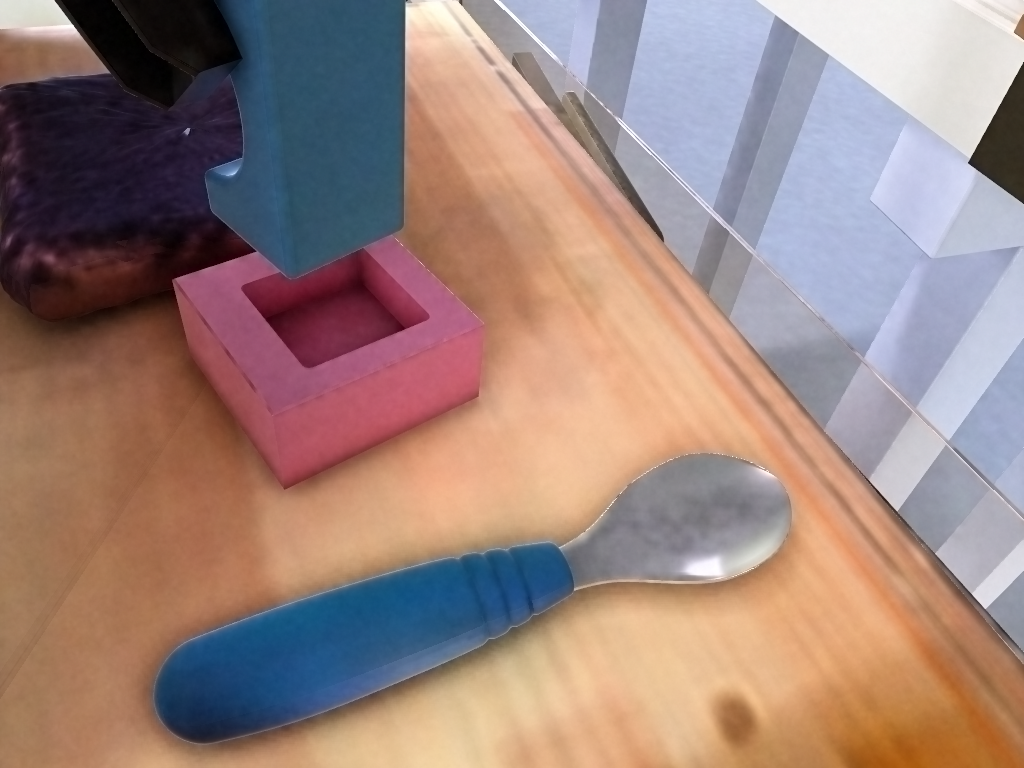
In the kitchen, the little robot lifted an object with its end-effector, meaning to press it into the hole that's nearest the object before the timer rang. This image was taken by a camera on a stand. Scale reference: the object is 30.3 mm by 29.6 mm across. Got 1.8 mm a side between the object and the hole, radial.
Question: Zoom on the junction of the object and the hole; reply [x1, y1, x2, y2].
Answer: [20, 0, 550, 530]
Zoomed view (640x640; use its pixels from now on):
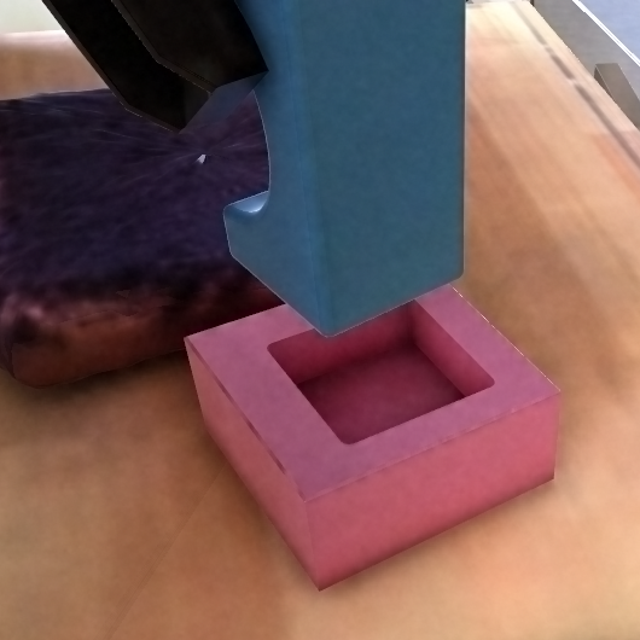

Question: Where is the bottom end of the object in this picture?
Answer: (348, 268)

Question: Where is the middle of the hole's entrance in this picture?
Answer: (380, 364)

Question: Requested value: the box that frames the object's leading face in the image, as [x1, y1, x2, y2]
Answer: [228, 203, 467, 344]

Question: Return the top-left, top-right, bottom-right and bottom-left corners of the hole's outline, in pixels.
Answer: (263, 345), (410, 295), (498, 383), (345, 447)

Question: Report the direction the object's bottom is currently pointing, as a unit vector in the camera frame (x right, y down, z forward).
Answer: [-0.10, 0.69, 0.72]

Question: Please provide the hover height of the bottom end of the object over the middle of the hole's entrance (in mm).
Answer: 24 mm

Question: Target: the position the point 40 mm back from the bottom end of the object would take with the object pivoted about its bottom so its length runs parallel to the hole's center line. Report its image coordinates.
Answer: (326, 45)

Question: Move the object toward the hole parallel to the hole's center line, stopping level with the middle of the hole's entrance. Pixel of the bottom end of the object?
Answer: (358, 372)

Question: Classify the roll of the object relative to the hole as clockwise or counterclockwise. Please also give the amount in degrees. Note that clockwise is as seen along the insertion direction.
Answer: counterclockwise, 7°

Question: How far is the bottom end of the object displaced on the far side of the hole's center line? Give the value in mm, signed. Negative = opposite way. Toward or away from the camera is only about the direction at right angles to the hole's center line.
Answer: -2

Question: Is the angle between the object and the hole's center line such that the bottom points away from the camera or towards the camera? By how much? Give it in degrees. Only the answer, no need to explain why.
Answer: away, 1°

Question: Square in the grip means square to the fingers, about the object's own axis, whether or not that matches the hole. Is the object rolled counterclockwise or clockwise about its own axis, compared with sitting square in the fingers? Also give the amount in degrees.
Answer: 0°

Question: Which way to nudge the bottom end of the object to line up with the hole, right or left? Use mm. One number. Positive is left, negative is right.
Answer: -4

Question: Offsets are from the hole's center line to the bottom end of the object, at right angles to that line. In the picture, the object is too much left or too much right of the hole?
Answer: Too much left
